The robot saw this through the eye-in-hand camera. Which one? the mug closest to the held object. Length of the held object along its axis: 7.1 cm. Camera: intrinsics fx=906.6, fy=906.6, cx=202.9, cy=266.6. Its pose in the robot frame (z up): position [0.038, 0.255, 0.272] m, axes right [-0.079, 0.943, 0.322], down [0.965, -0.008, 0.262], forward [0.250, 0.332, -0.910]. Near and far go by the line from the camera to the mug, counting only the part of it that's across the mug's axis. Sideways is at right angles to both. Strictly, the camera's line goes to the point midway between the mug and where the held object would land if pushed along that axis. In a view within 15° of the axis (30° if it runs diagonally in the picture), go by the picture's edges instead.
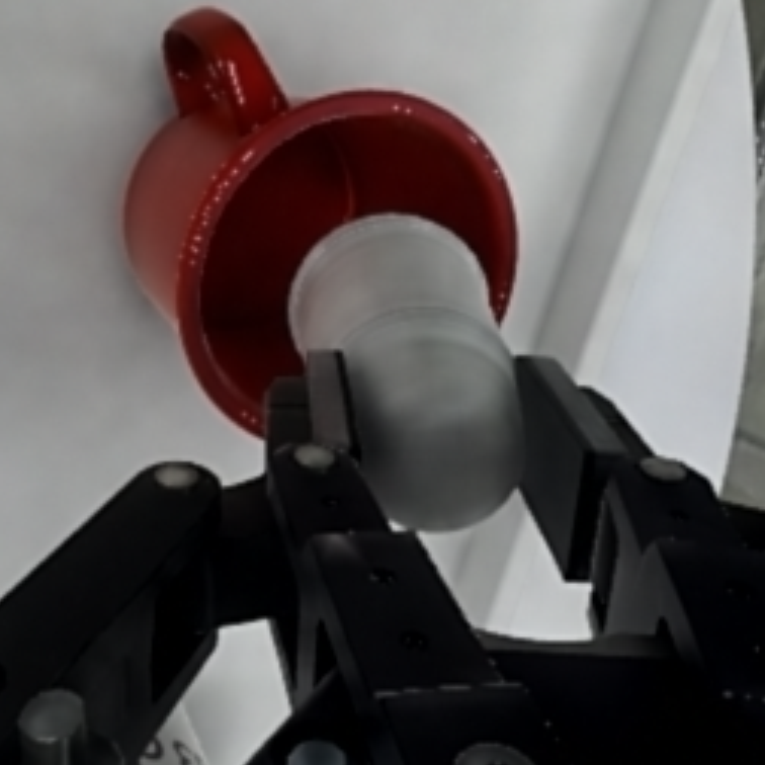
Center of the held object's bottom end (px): (386, 307)
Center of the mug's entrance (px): (362, 282)
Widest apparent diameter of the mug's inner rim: 341 px
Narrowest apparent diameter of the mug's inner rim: 289 px
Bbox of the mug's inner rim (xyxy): [201, 112, 507, 438]
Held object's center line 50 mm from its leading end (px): (424, 408)
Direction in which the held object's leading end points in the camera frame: [0.06, -0.32, 0.95]
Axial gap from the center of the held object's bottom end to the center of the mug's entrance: 9.8 mm
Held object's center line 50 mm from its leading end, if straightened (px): (525, 390)
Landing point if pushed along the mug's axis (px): (366, 295)
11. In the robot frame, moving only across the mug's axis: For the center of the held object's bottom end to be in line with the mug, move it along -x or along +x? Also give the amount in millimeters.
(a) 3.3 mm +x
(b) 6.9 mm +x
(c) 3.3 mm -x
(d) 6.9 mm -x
c
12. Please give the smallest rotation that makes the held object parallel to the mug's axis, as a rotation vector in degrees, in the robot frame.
[-22, -5, 0]
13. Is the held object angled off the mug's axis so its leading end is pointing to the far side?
Yes
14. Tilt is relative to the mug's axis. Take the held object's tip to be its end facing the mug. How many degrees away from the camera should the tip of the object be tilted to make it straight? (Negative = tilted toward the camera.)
-17°
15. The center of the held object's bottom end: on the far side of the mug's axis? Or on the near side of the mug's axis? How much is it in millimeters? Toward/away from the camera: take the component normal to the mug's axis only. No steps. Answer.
Far side, 2.9 mm
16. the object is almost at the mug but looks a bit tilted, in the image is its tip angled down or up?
its tip is angled up.
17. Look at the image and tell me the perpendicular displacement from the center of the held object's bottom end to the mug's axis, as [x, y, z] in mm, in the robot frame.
[-3.3, -1.6, 0.0]
